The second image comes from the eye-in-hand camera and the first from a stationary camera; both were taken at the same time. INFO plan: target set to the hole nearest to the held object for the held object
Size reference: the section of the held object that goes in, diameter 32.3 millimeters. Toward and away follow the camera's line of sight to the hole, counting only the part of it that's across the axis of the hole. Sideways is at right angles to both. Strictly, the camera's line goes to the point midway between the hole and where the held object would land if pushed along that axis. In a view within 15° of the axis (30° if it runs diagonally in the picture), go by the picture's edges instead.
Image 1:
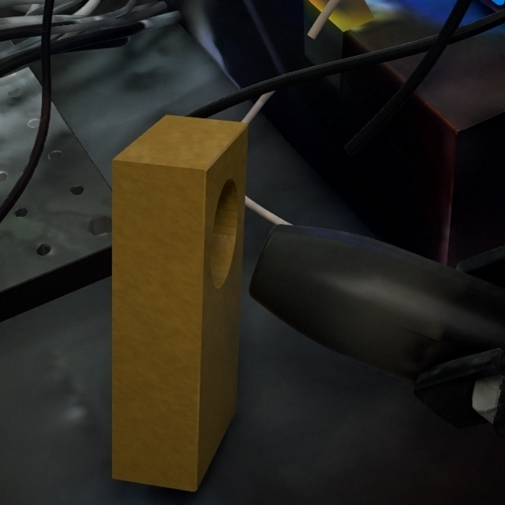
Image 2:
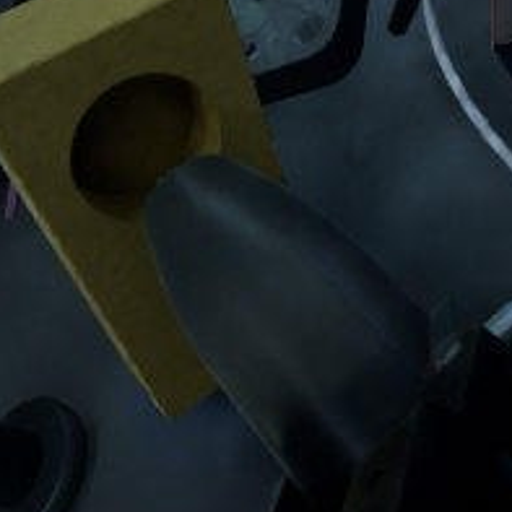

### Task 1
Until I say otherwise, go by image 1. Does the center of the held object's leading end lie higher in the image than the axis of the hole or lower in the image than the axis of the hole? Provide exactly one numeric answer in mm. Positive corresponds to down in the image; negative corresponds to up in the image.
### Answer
7
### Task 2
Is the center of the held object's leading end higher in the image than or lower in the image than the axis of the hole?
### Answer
lower
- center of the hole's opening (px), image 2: (149, 150)
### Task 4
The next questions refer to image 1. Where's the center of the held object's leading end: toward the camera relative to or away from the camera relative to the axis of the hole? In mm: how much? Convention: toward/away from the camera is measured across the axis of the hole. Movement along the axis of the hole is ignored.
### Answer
away, 4 mm
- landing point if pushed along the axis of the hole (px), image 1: (224, 254)
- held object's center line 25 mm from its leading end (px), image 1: (332, 287)
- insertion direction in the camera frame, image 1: [-0.97, -0.12, 0.19]
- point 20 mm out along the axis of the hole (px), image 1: (285, 240)
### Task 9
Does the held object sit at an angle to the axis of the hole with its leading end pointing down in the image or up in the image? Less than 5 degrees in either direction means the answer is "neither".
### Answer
up
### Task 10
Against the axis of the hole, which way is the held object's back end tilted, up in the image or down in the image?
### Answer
down
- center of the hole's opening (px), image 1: (224, 233)
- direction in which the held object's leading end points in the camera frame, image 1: [-0.93, -0.36, 0.09]
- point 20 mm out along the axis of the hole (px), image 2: (191, 188)
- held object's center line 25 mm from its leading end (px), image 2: (255, 271)
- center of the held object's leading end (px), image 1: (260, 258)
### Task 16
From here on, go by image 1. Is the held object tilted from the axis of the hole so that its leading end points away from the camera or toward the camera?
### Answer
toward
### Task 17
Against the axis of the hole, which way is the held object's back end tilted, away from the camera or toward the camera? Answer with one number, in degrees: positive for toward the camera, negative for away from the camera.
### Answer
-5.8
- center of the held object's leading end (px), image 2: (190, 196)
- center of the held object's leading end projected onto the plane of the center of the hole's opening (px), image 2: (166, 174)
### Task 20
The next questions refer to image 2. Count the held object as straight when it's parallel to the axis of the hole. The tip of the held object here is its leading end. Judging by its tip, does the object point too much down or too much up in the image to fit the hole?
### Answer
up
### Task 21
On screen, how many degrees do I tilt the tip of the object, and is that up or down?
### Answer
4.9°, down
